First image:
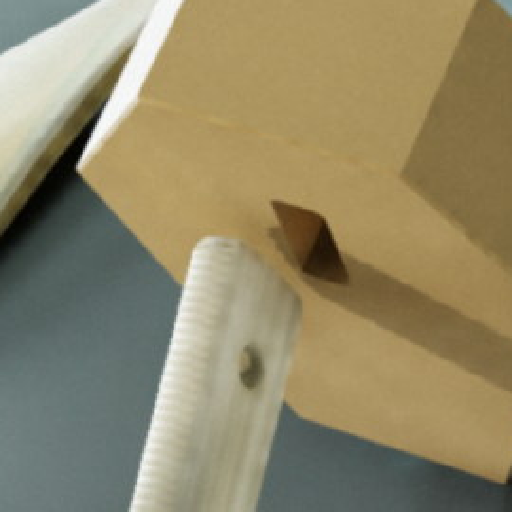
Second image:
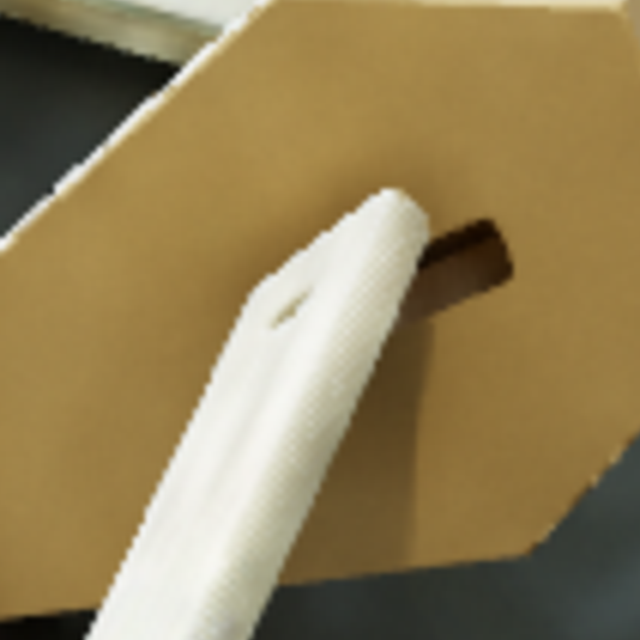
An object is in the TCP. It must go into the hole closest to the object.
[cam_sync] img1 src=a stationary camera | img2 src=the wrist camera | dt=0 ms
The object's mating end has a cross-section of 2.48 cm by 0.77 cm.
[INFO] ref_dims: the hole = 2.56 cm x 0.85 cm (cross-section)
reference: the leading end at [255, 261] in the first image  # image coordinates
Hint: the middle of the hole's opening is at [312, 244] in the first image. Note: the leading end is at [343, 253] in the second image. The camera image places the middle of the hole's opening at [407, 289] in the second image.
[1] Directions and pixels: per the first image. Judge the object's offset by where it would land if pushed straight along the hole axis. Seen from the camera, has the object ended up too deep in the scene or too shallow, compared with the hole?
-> Too deep
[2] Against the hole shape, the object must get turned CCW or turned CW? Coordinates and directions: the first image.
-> CW
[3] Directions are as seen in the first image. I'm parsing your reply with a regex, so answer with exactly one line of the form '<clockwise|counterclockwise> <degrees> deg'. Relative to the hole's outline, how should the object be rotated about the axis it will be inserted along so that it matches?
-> clockwise 13 deg
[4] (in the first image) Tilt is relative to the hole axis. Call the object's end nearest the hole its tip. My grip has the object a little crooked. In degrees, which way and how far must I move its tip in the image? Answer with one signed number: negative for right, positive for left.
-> -9°
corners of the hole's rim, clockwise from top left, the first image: [268, 197], [323, 214], [354, 289], [302, 273]
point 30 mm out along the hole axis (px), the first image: [230, 428]
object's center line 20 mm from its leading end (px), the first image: [220, 388]
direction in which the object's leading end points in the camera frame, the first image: [0.23, -0.90, 0.38]
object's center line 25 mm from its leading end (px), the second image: [285, 368]
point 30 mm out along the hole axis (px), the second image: [332, 394]
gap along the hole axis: 3.7 mm
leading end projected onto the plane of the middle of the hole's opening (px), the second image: [352, 241]
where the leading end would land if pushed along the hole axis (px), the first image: [265, 239]
